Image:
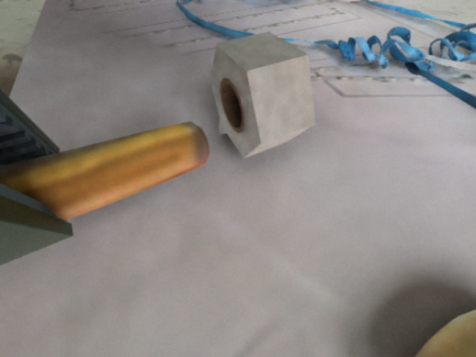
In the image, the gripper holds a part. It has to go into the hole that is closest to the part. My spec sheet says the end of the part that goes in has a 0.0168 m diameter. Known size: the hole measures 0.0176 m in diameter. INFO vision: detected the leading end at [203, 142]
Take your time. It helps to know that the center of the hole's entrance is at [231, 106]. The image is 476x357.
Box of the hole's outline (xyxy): [221, 83, 241, 128]
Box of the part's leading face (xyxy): [197, 123, 211, 160]
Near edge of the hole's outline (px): [239, 102]
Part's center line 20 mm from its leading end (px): [144, 158]
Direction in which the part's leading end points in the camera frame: [0.89, -0.28, 0.37]
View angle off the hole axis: 70°
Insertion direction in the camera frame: [0.90, -0.34, 0.26]
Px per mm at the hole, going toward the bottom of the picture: 2.7
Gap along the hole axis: 15.1 mm
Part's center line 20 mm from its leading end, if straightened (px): [146, 162]
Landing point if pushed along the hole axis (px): [242, 128]

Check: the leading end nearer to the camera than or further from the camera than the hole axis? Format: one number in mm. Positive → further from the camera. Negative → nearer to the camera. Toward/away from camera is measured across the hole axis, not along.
-4.1

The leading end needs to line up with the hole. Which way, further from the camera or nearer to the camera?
Further

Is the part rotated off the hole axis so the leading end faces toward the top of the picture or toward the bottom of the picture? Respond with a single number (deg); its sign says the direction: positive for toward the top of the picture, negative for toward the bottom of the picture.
-4

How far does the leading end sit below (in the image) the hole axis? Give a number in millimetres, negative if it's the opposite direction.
9.2

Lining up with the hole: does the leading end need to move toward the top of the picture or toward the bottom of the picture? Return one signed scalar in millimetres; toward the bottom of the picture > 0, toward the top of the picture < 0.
-9.2

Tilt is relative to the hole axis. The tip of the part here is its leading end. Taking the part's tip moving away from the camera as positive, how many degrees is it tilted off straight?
6°
